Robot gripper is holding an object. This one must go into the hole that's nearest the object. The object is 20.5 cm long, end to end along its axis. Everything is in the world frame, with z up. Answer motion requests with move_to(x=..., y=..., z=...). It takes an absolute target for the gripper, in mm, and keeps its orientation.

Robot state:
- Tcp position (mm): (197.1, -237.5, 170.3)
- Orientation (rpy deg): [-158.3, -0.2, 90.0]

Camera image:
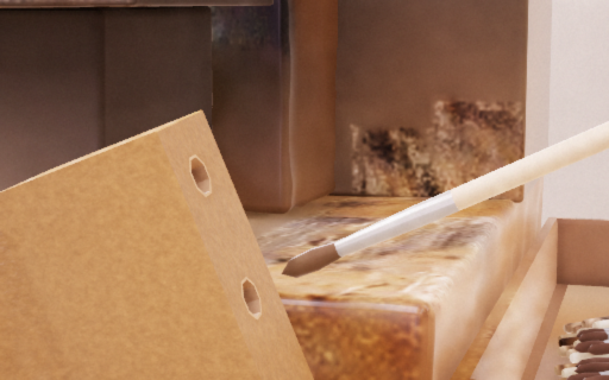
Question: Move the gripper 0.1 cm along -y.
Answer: move_to(x=197.1, y=-238.5, z=170.3)
